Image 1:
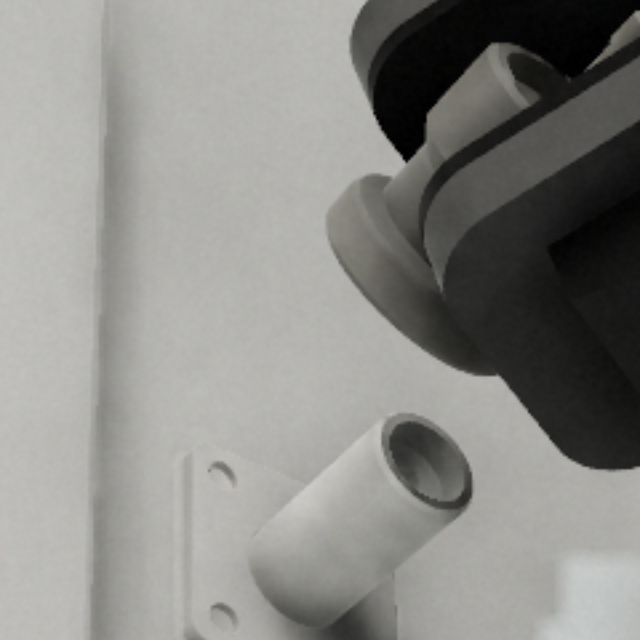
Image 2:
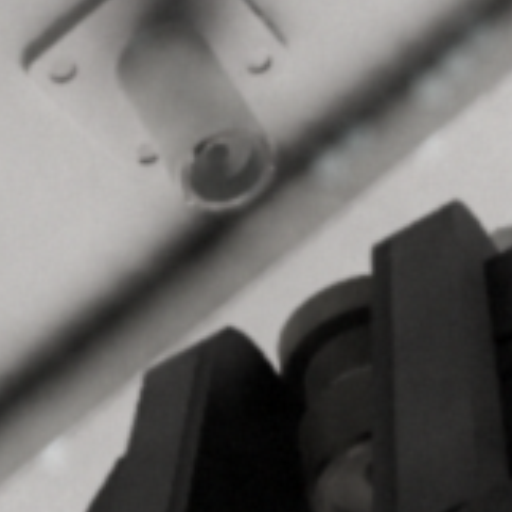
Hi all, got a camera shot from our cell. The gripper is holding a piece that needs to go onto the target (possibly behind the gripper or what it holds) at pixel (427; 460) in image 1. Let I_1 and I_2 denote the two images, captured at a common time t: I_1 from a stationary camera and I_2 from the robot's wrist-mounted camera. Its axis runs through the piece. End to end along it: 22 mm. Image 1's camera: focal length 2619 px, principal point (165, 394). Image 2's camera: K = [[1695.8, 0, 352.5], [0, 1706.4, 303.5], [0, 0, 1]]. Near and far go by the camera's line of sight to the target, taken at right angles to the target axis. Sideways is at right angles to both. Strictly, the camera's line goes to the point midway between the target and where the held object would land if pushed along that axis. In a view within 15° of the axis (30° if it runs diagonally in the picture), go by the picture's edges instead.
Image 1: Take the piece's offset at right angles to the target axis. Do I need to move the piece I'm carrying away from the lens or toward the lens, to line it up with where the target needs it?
I need to move it away from the lens.
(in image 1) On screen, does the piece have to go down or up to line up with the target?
Down
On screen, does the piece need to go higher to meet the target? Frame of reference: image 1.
No
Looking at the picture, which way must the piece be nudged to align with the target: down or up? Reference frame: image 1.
Down
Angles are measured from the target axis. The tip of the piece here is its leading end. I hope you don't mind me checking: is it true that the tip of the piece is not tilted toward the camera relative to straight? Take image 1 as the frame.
No
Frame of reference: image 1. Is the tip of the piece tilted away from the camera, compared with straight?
No
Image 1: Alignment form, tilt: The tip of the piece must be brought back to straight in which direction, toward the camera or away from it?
The tip must be brought back 15° away from the camera.
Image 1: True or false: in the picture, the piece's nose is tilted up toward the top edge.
False
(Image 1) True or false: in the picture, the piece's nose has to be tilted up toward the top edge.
True
